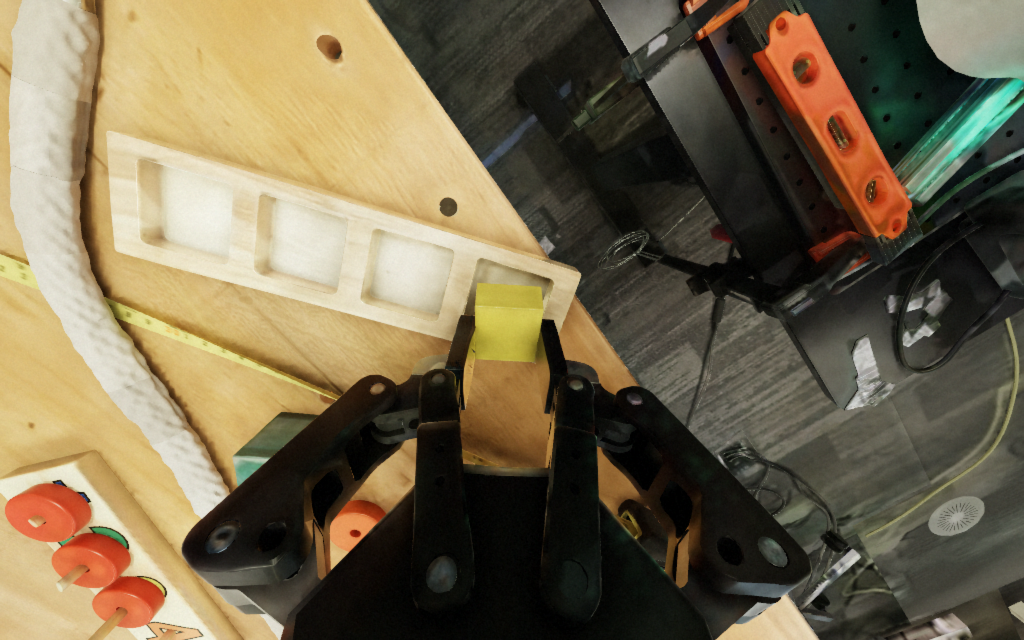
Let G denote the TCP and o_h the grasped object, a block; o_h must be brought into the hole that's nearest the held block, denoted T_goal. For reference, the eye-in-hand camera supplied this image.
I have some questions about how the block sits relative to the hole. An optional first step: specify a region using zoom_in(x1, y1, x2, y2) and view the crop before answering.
zoom_in(430, 210, 620, 400)
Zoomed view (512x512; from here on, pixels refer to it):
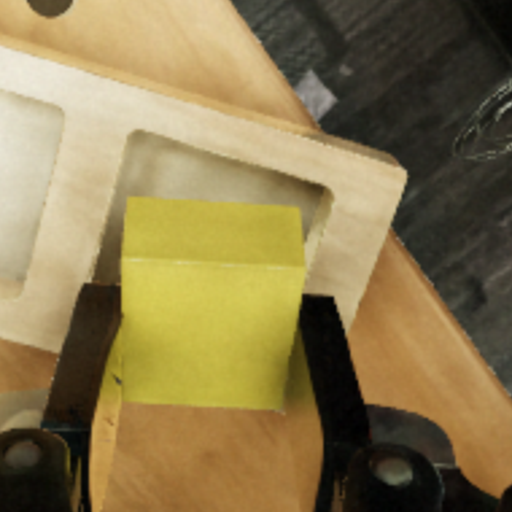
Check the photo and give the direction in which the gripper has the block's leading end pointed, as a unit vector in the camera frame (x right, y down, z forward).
[-0.01, -0.66, 0.75]
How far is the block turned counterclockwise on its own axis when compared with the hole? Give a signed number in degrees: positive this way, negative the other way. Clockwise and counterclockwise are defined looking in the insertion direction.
13.3
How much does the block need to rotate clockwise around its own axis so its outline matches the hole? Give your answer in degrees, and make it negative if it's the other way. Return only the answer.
13.3
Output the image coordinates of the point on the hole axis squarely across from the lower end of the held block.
(204, 276)
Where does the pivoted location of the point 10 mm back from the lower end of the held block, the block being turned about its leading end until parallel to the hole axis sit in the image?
(208, 293)
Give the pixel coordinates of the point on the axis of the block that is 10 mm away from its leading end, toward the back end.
(207, 314)
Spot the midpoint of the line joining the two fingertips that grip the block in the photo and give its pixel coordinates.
(206, 326)
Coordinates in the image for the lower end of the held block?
(207, 275)
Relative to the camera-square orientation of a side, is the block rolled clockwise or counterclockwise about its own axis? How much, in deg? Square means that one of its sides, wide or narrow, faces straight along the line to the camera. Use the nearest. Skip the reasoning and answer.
3.4° clockwise
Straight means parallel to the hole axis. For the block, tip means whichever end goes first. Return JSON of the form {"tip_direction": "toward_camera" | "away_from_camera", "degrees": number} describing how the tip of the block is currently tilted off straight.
{"tip_direction": "toward_camera", "degrees": 22.7}
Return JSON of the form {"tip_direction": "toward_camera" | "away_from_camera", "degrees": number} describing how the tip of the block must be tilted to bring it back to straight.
{"tip_direction": "away_from_camera", "degrees": 22.7}
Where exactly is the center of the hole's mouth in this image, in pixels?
(204, 255)
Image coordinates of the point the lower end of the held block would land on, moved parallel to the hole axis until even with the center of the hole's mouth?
(207, 254)
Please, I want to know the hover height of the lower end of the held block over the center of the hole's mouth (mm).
13.2
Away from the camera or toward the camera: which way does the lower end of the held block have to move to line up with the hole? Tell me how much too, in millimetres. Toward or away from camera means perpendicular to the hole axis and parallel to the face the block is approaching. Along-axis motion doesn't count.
0.2 mm away
